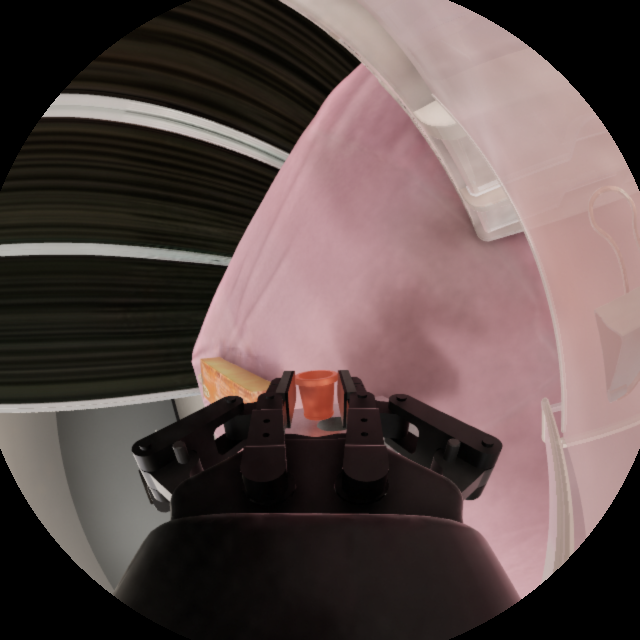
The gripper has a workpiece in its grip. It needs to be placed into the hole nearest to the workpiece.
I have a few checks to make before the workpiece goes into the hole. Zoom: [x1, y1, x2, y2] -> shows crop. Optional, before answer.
[280, 330, 410, 460]
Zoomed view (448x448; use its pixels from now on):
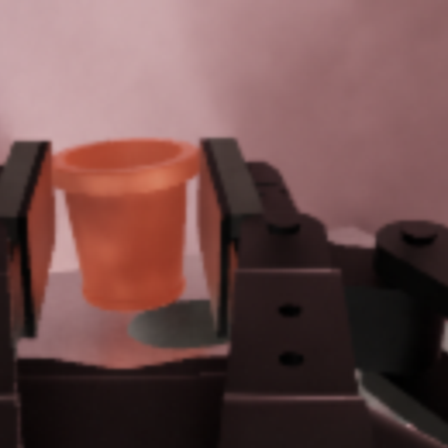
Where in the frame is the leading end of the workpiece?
(134, 292)
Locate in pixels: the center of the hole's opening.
(194, 322)
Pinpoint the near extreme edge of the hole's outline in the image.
(199, 348)
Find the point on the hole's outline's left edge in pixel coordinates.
(127, 328)
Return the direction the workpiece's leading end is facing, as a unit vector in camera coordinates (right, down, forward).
[0.07, 1.00, 0.00]
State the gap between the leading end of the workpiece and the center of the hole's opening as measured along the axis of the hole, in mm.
6.3
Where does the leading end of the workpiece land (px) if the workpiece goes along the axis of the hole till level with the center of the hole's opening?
(137, 319)
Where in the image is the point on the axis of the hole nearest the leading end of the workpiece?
(192, 294)
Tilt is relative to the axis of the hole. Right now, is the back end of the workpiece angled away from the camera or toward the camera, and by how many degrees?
Toward the camera, 3 degrees
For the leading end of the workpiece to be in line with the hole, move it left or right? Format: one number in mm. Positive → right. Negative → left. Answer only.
+11.6
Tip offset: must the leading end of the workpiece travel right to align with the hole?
yes
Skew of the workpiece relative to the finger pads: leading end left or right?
right
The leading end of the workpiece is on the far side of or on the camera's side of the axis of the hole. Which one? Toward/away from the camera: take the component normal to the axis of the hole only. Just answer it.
far side
